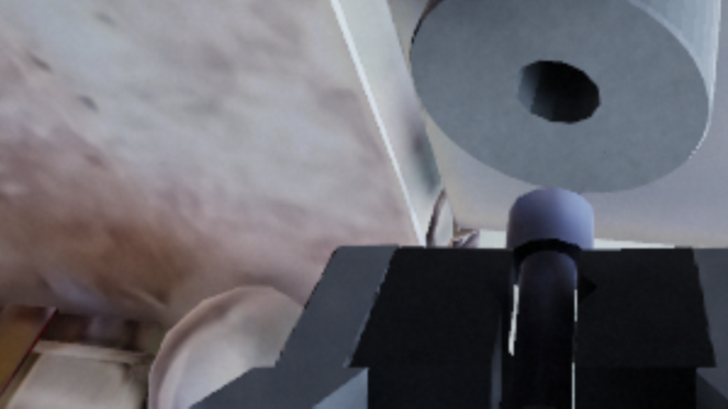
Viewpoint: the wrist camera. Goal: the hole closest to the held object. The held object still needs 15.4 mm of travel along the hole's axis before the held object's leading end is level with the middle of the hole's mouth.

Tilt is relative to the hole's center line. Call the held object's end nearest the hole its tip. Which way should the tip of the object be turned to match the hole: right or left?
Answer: Right
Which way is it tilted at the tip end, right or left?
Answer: left
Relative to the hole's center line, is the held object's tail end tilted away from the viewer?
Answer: no
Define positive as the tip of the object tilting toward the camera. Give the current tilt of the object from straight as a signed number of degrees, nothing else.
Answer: -3
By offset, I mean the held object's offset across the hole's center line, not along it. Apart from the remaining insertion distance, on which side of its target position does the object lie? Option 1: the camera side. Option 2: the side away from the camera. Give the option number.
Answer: 1
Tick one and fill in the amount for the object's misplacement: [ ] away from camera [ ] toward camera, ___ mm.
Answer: Toward camera, 3 mm
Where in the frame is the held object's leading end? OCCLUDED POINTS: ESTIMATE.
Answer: (551, 216)
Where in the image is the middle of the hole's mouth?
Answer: (556, 92)
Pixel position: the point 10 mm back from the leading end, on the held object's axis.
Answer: (544, 329)
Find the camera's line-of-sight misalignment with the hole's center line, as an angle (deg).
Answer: 52°
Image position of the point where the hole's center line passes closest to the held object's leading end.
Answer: (521, 226)
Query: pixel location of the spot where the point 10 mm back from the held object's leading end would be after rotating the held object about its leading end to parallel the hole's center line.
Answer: (525, 329)
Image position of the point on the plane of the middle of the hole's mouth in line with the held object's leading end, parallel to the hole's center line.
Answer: (583, 82)
